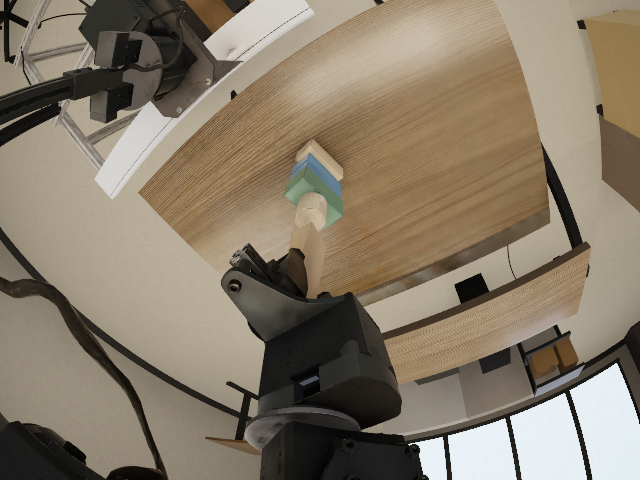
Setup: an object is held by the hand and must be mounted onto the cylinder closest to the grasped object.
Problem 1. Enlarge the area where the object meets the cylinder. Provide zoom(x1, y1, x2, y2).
zoom(240, 190, 360, 310)
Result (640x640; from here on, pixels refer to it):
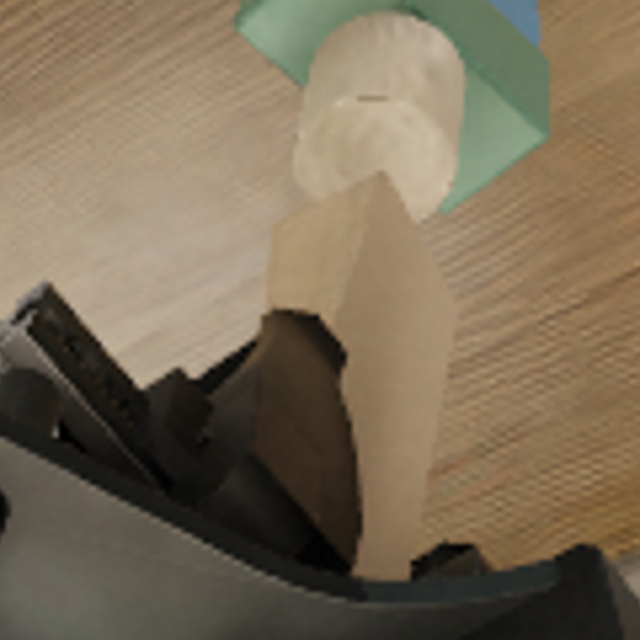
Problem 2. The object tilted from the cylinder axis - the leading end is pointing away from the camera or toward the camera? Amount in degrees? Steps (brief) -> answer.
Leading end at (371, 261)
50 mm back along its center line: (352, 422)
If it were straight, that would be at (338, 485)
The difference has a component of 57.8 px toward the camera
At about 5.15 px/mm, that's 57.8 / 5.15 = 11.2 mm
Its tail end leans asin(11.2 / 50) = 13° that way, so its leading end points away from the camera
Answer: away, 13°
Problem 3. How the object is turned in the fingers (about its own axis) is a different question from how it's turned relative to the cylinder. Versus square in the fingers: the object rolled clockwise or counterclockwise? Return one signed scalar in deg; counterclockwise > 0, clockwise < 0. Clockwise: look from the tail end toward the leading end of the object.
-8
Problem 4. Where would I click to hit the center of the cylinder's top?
(373, 167)
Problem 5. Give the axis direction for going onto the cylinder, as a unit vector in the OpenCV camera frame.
[0.06, -0.62, 0.79]
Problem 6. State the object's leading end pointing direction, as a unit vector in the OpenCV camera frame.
[0.02, -0.43, 0.90]
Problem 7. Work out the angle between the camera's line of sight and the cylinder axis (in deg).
35°
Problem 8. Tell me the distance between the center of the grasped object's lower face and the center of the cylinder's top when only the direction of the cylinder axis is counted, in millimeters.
26.8 mm
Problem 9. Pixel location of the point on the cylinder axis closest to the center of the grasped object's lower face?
(358, 260)
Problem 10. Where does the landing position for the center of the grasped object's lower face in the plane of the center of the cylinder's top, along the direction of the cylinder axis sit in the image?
(385, 168)
